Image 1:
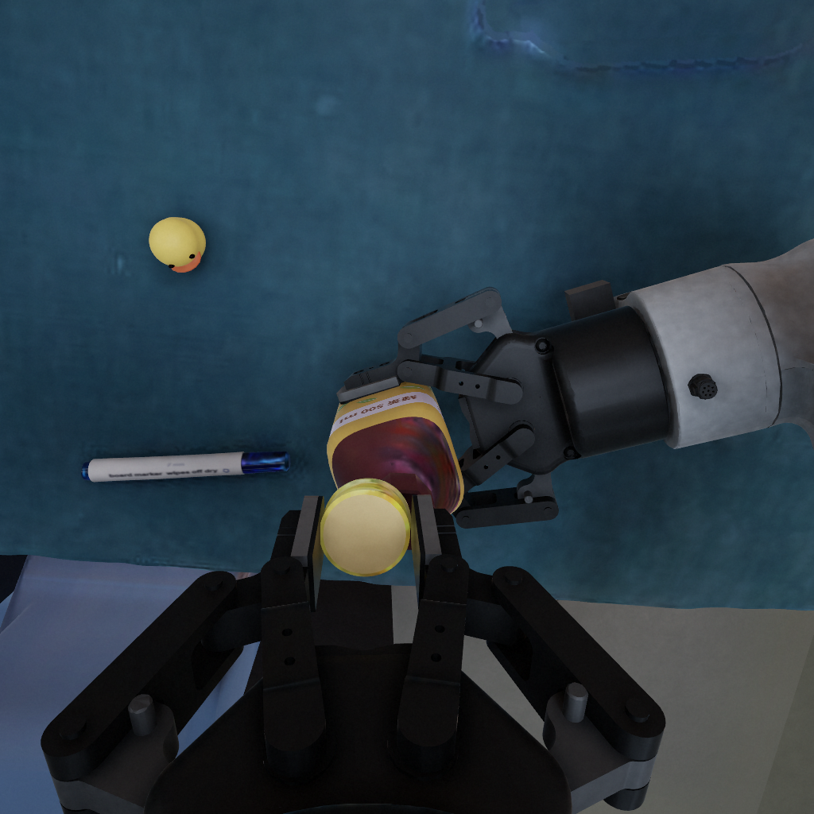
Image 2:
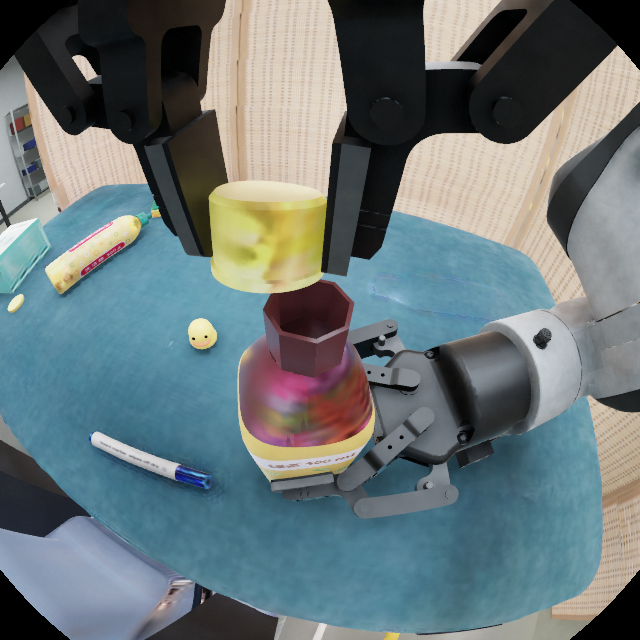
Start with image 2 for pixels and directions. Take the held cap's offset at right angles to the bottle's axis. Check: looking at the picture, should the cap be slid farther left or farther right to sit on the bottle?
Farther right
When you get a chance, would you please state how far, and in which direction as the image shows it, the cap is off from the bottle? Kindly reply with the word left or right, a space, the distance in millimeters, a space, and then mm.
left 12.3 mm
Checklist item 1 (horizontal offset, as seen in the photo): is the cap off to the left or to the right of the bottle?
Left
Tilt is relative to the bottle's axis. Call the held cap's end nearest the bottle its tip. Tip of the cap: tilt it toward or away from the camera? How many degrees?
Away, 12°
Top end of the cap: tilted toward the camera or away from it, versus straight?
Away
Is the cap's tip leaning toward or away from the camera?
It's leaning toward the camera.
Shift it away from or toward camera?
Toward
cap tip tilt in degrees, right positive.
-3
